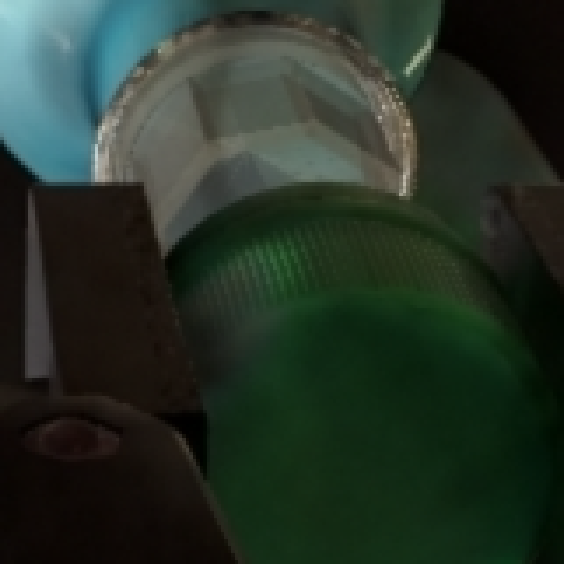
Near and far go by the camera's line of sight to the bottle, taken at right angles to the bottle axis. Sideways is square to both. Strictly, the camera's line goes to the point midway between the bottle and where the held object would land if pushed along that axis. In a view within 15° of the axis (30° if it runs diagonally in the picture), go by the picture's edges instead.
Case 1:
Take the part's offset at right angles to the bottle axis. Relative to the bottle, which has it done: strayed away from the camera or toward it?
toward
